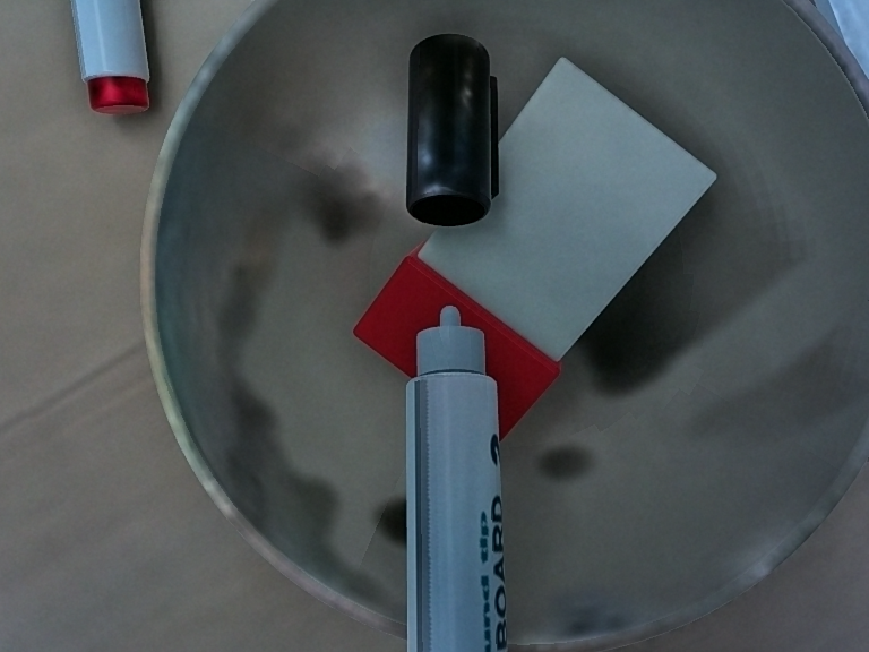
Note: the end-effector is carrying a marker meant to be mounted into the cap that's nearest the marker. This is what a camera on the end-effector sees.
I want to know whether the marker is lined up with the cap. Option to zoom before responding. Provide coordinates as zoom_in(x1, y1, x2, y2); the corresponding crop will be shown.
zoom_in(260, 130, 780, 650)
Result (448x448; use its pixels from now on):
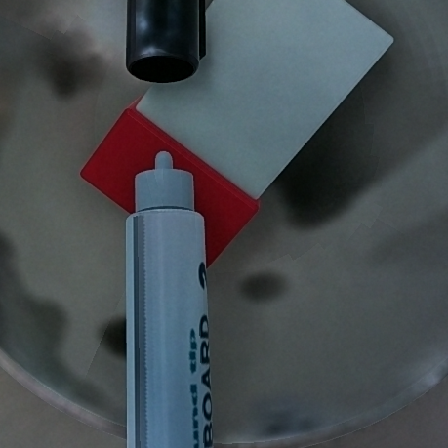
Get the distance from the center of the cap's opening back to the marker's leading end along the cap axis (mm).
16.6 mm
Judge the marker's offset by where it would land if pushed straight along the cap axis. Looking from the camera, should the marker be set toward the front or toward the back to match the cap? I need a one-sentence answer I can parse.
It should be set toward the front.
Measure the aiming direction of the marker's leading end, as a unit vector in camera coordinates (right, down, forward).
[-0.02, -0.96, 0.29]
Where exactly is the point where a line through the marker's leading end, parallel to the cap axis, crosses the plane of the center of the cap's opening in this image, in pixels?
(163, 73)
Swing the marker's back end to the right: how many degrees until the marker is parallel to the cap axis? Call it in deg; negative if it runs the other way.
-1.5
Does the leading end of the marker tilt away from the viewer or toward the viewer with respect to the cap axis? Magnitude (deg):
away, 1.3°
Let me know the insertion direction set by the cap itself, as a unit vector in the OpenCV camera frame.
[0.01, -0.96, 0.27]
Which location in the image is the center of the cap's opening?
(162, 70)
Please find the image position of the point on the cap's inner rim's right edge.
(194, 70)
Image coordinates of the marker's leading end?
(163, 151)
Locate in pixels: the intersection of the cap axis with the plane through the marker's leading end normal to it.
(162, 149)
